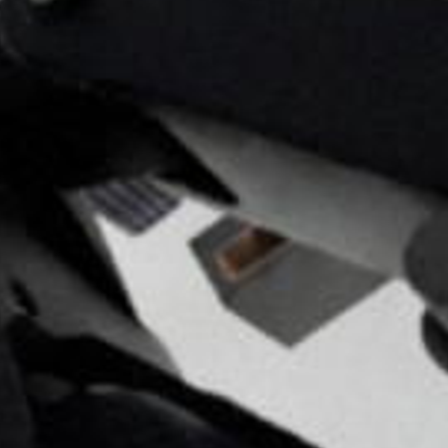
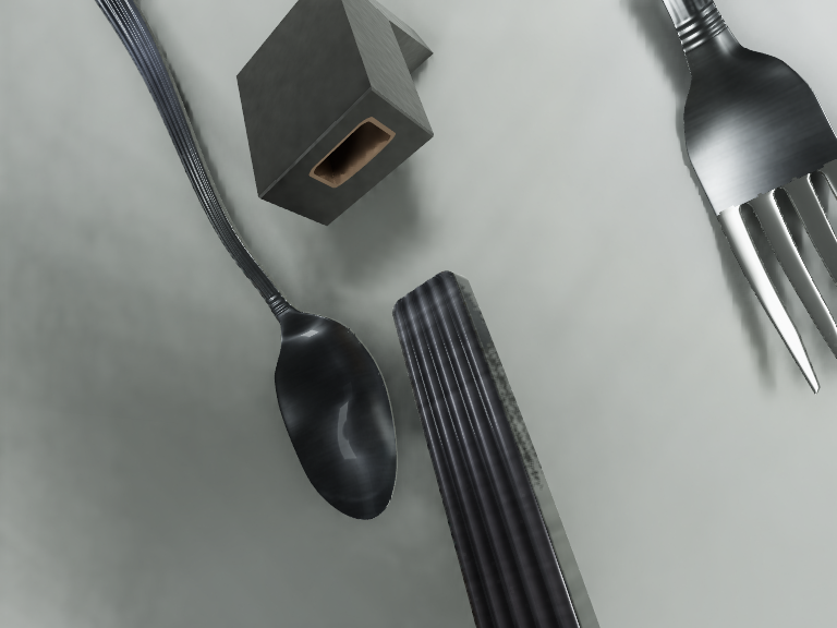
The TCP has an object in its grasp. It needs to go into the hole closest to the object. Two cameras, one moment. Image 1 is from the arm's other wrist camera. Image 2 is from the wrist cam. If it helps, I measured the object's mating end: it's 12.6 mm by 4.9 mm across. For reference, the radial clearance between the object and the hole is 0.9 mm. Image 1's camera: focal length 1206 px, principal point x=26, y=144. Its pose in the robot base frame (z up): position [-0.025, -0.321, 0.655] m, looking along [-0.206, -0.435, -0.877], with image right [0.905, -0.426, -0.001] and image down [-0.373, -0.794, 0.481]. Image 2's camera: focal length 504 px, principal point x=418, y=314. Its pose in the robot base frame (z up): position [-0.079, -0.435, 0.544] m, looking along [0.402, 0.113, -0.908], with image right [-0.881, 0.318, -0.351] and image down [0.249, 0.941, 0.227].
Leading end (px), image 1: x=155, y=211
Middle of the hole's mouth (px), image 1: x=256, y=244
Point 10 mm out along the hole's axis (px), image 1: x=234, y=227
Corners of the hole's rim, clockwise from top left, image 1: x=218, y=252, x=278, y=209, x=295, y=235, x=234, y=278
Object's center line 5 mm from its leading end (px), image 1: x=142, y=201
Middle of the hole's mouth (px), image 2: x=351, y=155
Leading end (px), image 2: x=427, y=289
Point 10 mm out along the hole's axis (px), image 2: x=364, y=199
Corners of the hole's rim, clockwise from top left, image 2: x=310, y=172, x=367, y=119, x=393, y=137, x=338, y=186
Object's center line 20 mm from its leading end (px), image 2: x=470, y=426
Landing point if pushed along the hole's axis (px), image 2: x=374, y=129
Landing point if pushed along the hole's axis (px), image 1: x=231, y=266

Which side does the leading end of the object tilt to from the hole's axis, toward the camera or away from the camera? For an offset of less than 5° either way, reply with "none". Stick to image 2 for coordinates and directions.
none

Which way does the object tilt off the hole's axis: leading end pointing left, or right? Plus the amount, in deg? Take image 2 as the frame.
1° right

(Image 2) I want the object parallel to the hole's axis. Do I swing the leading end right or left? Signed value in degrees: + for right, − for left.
-1

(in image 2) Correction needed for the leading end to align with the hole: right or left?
Left

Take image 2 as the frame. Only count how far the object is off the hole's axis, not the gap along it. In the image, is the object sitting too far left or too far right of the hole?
Right

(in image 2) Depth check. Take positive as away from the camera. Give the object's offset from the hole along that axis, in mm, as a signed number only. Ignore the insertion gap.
-4
